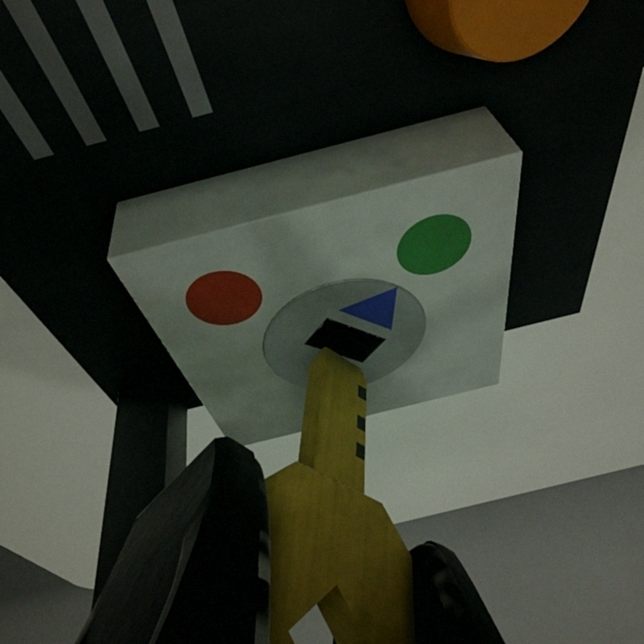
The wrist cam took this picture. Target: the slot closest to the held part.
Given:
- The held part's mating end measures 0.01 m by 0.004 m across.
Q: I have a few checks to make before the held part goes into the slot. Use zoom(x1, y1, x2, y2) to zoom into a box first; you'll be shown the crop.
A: zoom(160, 250, 520, 610)
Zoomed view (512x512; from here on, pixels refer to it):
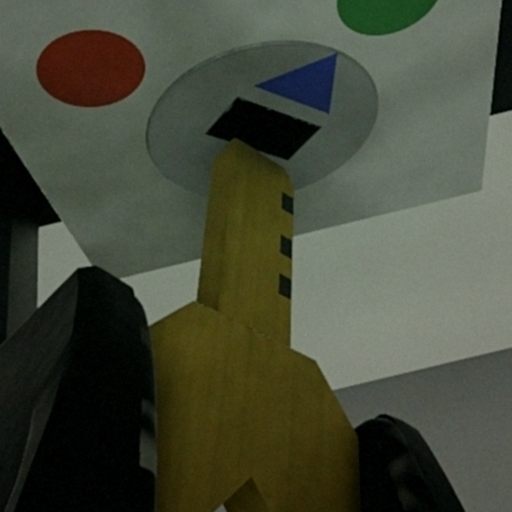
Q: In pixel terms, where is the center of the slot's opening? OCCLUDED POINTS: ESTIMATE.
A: (264, 130)
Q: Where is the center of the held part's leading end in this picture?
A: (255, 155)
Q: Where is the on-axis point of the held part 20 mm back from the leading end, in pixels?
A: (245, 302)
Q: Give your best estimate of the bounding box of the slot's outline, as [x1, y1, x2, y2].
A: [211, 101, 314, 156]
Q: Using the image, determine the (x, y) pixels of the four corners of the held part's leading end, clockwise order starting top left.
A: (219, 144), (235, 132), (290, 167), (273, 177)
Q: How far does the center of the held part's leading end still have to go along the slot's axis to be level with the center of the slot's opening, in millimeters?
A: 4 mm
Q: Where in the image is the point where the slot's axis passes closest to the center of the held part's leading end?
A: (270, 156)
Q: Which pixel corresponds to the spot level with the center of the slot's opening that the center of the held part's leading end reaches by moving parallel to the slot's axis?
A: (248, 129)
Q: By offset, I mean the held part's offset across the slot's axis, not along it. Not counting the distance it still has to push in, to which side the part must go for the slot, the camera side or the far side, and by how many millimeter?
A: To the far side, 1 mm.
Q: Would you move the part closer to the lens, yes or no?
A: No
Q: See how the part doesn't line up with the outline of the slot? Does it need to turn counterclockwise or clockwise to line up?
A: counterclockwise
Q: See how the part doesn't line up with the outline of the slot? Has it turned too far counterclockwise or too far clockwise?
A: clockwise
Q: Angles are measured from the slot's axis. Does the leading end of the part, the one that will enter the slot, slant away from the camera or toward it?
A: away
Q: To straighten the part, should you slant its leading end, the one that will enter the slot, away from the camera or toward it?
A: toward
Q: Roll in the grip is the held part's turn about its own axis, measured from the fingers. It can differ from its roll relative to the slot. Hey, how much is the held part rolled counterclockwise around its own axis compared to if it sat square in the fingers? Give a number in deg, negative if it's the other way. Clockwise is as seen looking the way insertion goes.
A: -1
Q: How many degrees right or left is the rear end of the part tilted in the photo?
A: 13° left.
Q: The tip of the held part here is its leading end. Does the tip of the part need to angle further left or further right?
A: Further left
